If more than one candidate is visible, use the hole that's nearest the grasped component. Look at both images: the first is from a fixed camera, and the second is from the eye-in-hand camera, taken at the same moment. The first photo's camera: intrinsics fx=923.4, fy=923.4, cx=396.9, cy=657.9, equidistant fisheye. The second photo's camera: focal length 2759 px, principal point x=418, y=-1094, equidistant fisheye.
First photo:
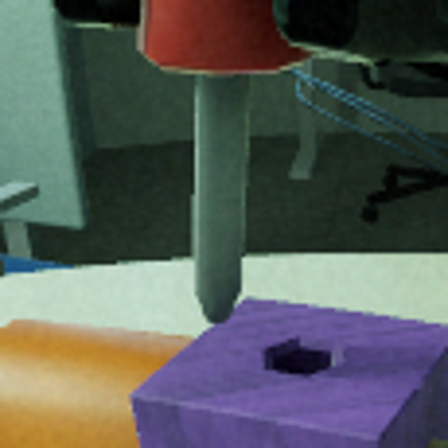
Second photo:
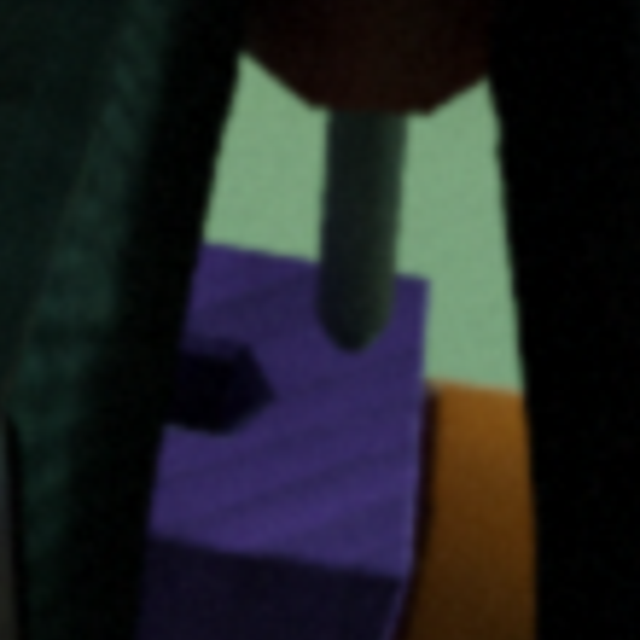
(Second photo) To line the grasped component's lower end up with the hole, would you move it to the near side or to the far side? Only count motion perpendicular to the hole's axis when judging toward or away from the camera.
Near side
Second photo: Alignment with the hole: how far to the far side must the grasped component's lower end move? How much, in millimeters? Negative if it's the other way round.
-2.5
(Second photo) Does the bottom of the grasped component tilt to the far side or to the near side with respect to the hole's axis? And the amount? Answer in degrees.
2 degrees to the far side
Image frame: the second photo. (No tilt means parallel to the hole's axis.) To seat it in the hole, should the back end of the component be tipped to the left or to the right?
right
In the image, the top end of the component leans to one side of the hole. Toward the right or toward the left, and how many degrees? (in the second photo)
Toward the left, 7°
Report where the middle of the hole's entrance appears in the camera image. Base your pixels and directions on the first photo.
x=303, y=355
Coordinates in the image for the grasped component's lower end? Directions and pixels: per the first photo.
x=217, y=320
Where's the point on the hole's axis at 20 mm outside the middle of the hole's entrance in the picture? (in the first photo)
x=290, y=144
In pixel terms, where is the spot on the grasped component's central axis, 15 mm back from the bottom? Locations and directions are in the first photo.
x=220, y=164
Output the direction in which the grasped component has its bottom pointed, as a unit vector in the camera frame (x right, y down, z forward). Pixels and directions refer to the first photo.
[-0.12, 0.68, 0.73]
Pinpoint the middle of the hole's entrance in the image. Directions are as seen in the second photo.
x=199, y=383
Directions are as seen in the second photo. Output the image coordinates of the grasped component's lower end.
x=351, y=340
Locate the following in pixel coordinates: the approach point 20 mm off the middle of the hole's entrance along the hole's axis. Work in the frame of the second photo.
x=251, y=137
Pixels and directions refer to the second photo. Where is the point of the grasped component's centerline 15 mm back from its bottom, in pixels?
x=364, y=156
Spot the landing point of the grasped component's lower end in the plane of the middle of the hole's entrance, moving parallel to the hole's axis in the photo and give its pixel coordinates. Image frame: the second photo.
x=341, y=379
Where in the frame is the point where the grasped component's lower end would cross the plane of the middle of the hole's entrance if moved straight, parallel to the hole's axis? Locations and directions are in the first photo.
x=221, y=354
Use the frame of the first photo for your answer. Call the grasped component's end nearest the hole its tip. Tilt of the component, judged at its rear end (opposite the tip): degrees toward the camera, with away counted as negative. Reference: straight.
2°
